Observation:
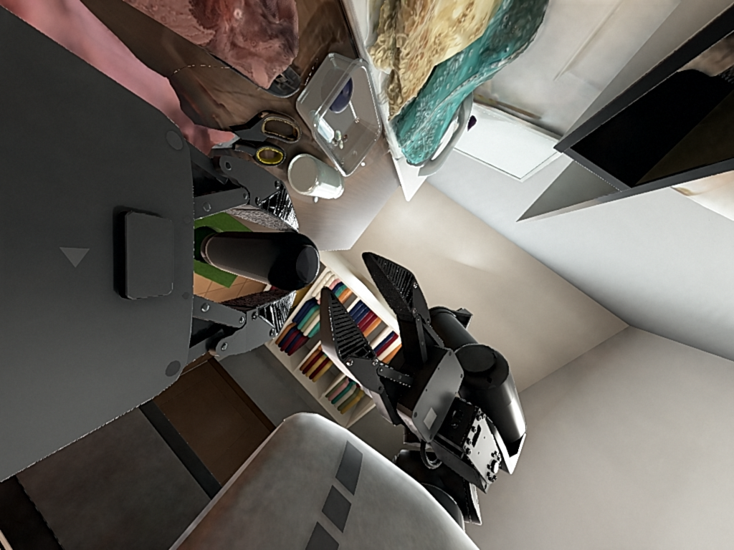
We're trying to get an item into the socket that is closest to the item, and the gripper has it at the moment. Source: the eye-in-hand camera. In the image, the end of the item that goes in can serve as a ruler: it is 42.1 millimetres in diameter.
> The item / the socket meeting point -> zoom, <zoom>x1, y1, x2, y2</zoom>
<zoom>160, 180, 320, 340</zoom>
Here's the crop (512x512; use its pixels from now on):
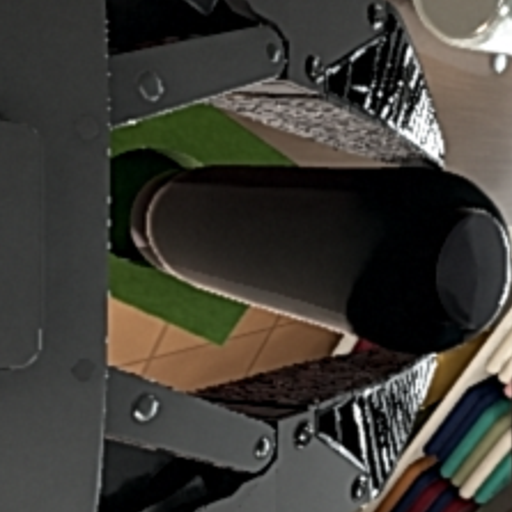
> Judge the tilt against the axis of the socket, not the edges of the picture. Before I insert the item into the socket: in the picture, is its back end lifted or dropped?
Dropped
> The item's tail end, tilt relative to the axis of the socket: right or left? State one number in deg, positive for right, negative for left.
11.2
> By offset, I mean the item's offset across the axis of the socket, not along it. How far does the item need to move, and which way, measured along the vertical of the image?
3.5 mm toward the top
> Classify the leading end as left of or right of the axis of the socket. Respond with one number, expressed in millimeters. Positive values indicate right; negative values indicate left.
2.6
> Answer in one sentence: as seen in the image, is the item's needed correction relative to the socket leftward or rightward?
Its needed correction is leftward.
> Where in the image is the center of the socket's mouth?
(161, 209)
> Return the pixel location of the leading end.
(191, 222)
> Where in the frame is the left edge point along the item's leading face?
(128, 228)
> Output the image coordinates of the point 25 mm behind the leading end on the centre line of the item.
(233, 229)
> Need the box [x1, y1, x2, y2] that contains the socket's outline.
[83, 147, 229, 268]
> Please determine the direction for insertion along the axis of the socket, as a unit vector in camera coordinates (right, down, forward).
[-0.75, -0.15, 0.64]
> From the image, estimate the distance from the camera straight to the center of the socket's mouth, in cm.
30.8 cm
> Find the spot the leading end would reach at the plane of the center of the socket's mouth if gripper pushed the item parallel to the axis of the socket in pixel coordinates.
(171, 218)
